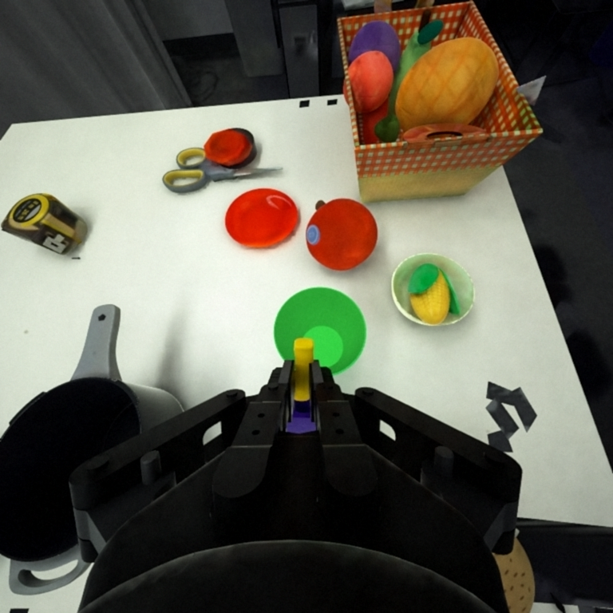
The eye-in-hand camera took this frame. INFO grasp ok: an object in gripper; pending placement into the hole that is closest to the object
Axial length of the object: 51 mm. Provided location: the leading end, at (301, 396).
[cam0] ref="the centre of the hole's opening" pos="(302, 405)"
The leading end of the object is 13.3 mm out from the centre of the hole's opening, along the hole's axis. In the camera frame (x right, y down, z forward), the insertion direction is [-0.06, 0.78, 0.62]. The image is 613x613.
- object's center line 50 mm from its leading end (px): (303, 344)
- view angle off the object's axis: 37 degrees
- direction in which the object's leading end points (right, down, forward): [-0.04, 0.85, 0.53]
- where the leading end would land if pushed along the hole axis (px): (300, 405)
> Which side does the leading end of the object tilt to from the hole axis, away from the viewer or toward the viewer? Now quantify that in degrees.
toward, 6 degrees
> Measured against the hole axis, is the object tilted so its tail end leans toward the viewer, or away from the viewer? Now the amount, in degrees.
away, 6 degrees
